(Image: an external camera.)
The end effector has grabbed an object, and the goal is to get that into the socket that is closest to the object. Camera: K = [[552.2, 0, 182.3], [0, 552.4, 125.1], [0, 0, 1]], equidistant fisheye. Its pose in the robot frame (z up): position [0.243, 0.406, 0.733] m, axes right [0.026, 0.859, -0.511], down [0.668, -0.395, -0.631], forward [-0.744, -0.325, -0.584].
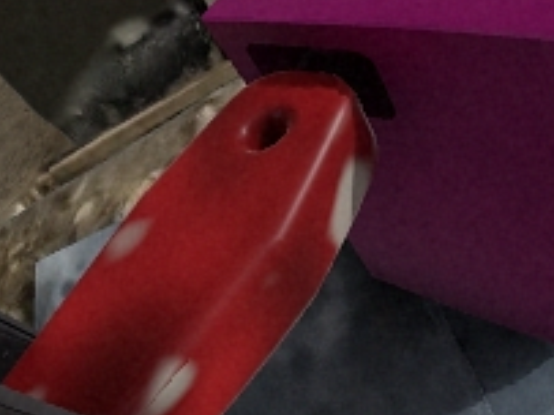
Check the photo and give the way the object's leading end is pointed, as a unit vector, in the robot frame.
[-0.73, 0.68, -0.06]
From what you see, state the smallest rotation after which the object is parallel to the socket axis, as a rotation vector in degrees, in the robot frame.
[2, 2, -1]
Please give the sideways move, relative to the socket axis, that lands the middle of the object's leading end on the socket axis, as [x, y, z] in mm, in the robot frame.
[-1.7, -1.8, 0.6]
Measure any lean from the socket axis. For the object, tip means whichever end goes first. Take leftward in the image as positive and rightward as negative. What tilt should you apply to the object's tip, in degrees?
1.7°
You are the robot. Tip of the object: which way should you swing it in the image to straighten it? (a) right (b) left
b
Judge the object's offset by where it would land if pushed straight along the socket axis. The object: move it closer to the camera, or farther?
Farther
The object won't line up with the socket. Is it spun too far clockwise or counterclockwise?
It's spun 3.0° too far counterclockwise.
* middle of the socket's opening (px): (317, 80)
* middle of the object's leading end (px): (326, 96)
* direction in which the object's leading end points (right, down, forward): [0.59, -0.72, 0.36]
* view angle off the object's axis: 57.8°
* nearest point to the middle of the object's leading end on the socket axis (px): (310, 91)
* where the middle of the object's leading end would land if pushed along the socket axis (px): (333, 84)
